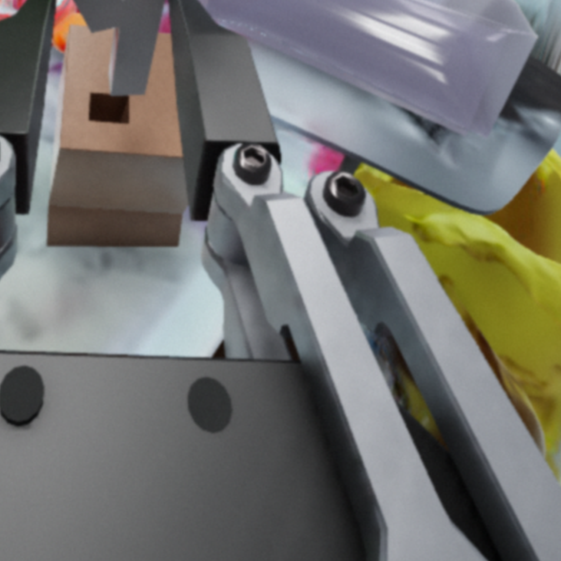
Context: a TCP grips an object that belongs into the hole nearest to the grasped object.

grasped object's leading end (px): x=126, y=83
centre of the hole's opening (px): x=109, y=107
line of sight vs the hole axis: 28°
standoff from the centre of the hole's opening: 18.4 mm
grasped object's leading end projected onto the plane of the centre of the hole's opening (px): x=117, y=111
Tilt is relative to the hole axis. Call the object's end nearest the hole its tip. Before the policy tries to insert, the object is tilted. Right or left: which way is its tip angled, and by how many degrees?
Right, 3 degrees
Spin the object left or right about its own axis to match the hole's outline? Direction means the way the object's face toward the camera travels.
left
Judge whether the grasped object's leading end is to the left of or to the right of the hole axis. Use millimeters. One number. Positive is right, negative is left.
3.1
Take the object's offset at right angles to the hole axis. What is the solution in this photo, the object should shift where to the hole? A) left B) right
A
